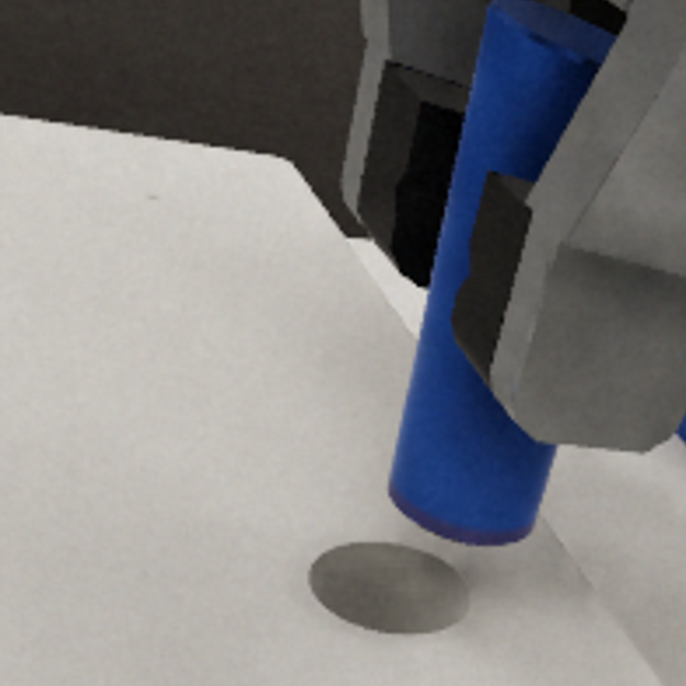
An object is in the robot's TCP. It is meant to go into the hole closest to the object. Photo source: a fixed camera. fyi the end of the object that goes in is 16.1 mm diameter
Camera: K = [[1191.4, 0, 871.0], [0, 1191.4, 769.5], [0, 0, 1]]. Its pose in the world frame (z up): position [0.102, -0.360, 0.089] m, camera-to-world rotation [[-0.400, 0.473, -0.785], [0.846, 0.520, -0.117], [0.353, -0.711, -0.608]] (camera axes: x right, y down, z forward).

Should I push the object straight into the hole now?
No. Tilt the object's upper end 3 deg left, pivoting on its bottom. Move the object 5.9 mm left and 6.2 mm towards the camera. Then slide it straight in.

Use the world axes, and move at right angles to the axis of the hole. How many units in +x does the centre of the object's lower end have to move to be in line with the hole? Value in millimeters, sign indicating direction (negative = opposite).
+8.5

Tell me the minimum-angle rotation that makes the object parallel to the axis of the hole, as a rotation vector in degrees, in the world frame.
[2, 3, 0]

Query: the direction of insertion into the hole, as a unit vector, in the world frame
[0.00, 0.00, -1.00]

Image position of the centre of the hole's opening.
(392, 585)

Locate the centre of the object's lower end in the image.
(462, 507)

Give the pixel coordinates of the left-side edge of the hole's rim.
(309, 570)

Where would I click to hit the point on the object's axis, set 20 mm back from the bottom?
(501, 343)

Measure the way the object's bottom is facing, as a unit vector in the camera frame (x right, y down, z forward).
[-0.40, 0.72, 0.56]

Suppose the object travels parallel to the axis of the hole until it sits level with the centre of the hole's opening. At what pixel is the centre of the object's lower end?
(452, 564)
